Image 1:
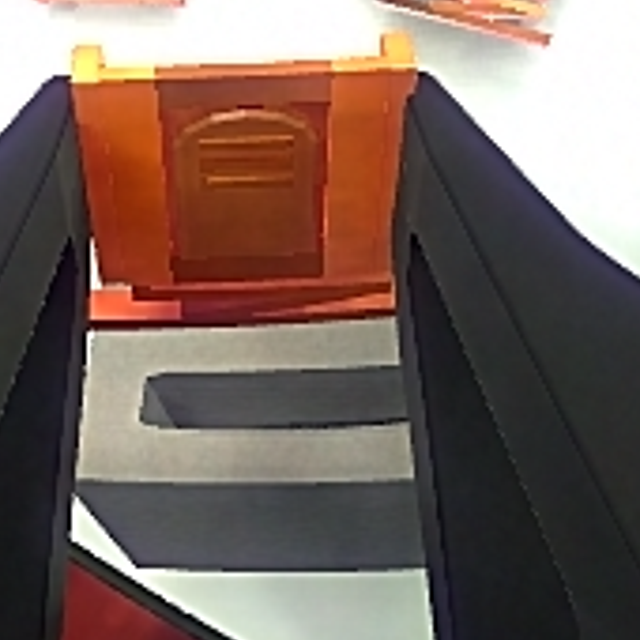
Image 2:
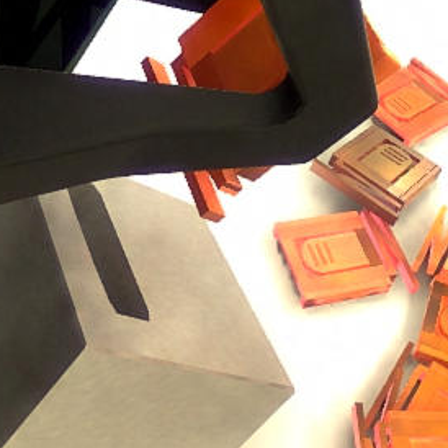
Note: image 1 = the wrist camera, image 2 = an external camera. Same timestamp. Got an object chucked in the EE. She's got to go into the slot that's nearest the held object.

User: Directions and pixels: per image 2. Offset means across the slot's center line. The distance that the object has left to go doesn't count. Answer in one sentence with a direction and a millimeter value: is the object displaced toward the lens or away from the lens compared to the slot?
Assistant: It is displaced 1.1 mm toward the lens.

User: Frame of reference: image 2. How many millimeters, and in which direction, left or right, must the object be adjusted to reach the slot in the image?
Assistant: 1.1 mm, right

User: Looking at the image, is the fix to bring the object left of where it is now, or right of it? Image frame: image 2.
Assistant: The fix is to bring it right.

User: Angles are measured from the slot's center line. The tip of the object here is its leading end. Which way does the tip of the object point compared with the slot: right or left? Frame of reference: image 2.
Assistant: Left

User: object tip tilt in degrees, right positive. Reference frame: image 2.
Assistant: -10

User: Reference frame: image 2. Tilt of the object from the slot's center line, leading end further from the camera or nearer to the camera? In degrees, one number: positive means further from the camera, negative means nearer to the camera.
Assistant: +6

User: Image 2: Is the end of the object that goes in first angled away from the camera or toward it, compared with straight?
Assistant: away

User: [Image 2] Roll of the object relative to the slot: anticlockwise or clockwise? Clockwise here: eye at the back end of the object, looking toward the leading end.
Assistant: Anticlockwise

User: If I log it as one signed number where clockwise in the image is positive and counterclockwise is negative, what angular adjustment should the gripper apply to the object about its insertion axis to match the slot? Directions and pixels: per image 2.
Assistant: 8°
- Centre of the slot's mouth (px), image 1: (287, 399)
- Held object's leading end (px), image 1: (247, 311)
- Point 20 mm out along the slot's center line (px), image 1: (253, 316)
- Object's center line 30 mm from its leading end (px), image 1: (244, 109)
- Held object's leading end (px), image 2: (176, 139)
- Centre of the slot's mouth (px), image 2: (103, 242)
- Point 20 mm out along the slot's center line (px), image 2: (171, 157)
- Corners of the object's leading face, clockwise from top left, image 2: (139, 62), (156, 71), (217, 223), (200, 217)
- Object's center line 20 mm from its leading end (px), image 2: (268, 60)
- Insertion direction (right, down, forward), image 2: [-0.62, 0.70, 0.35]
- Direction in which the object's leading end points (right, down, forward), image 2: [-0.74, 0.54, 0.40]
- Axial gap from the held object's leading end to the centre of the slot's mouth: 23.5 mm
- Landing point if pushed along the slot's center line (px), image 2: (96, 241)
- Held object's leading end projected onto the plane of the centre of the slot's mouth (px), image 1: (288, 410)
